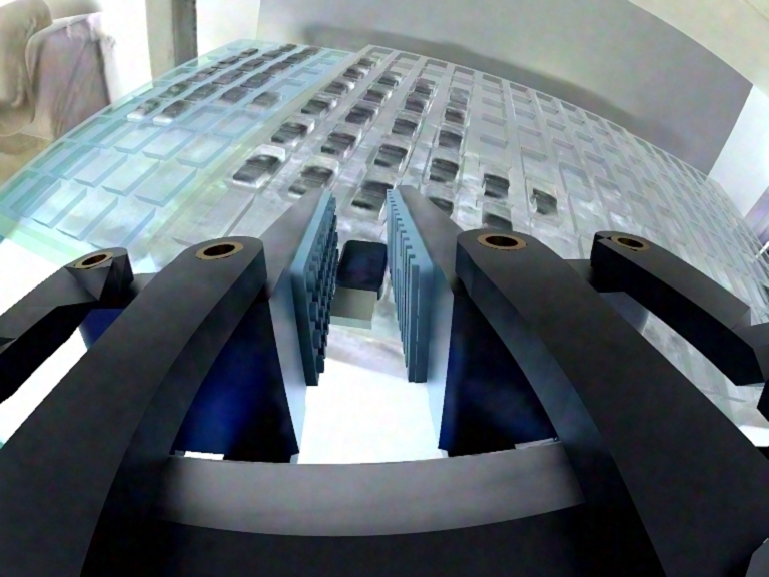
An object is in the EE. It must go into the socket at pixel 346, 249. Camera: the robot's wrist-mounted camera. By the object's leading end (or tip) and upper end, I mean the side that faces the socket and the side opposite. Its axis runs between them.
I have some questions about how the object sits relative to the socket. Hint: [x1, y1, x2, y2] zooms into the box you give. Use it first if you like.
[120, 190, 460, 530]
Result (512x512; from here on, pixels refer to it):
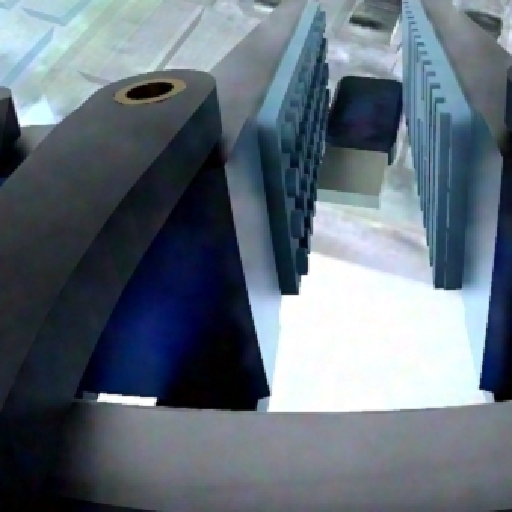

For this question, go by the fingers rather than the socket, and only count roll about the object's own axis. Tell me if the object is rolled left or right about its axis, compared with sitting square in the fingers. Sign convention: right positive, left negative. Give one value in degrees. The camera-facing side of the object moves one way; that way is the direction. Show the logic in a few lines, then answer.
Across its leading end, its midline runs from (327, 145) to (397, 153)
Square in the fingers, that would run from (326, 150) to (397, 147)
So it's rolled about 11° left
Answer: -11

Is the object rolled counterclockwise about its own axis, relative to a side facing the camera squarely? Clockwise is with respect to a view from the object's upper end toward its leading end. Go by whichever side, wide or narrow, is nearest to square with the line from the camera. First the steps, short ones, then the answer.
Across its leading end, its midline runs from (327, 145) to (397, 153)
Square to the camera, that would run from (326, 151) to (397, 146)
So it's rolled about 14° clockwise
Answer: no

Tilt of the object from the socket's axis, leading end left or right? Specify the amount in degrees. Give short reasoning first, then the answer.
Leading end at (362, 149)
10 mm back along its center line: (359, 116)
If it were straight, that would be at (367, 115)
The difference has a component of 8.0 px left
At about 5.28 px/mm, that's 8.0 / 5.28 = 1.5 mm
Its upper end leans asin(1.5 / 10) = 9° that way, so its leading end points right
Answer: 9° right

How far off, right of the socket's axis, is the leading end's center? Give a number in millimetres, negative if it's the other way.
6.2

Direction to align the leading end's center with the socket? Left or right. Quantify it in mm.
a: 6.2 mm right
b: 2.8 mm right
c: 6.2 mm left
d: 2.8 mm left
c

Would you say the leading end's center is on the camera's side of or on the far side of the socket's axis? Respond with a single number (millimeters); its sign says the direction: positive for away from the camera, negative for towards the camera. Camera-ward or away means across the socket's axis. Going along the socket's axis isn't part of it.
-21.8

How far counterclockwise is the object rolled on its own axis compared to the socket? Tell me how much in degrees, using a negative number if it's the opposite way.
5

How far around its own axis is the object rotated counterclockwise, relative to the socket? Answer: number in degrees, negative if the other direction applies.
5

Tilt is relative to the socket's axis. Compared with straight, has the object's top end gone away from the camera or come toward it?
Toward

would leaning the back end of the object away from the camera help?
yes

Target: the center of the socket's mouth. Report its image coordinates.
(341, 89)

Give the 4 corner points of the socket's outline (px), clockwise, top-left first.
(325, 35), (398, 55), (361, 154), (276, 129)

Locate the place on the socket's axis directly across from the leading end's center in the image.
(344, 72)

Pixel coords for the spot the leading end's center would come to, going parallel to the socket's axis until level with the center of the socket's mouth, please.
(359, 165)
